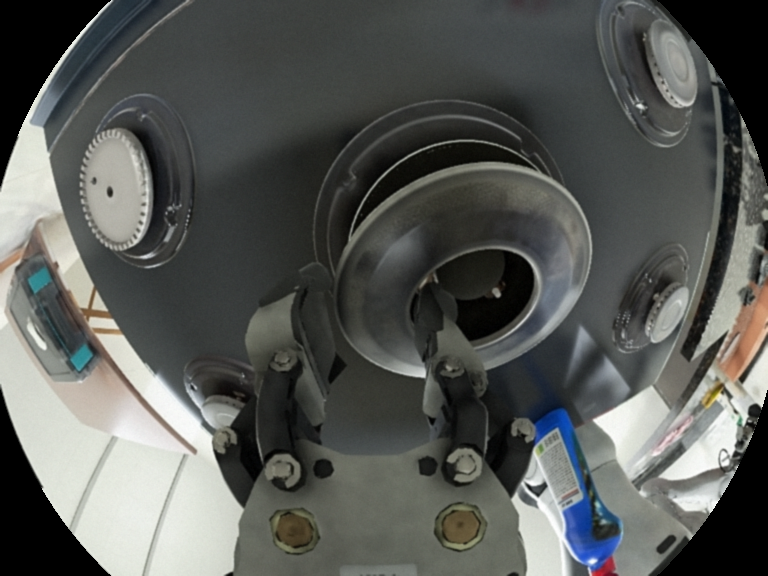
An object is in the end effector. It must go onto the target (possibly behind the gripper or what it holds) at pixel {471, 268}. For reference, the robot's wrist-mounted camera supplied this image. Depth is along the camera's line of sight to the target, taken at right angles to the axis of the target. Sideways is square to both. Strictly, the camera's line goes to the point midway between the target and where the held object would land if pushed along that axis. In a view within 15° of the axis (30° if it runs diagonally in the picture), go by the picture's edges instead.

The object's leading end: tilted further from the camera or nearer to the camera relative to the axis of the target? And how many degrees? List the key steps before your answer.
Leading end at (474, 300)
10 mm back along its center line: (480, 315)
If it were straight, that would be at (480, 312)
The difference has a component of 3.0 px further from the camera
At about 1.63 px/mm, that's 3.0 / 1.63 = 1.8 mm
Its back end leans asin(1.8 / 10) = 10° that way, so its leading end points nearer to the camera
Answer: 10° nearer

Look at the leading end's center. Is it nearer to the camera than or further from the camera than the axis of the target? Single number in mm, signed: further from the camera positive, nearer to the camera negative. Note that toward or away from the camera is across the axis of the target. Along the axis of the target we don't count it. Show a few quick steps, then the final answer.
Leading end at (474, 300), target at (471, 268)
Gap along the axis ≈ 20.3 mm
Pushed straight on, it lands at (463, 281)
Its miss has a component of 6.9 px further from the camera
Scale that way ≈ 1.54 px/mm
Offset = 6.9 / 1.54 = 4.5 mm
Answer: +4.5

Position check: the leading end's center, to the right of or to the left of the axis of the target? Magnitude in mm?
7.6 mm left

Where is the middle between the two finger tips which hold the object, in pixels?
(374, 296)

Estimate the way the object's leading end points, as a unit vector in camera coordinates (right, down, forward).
[-0.05, -0.65, 0.76]

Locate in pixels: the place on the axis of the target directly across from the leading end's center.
(483, 286)
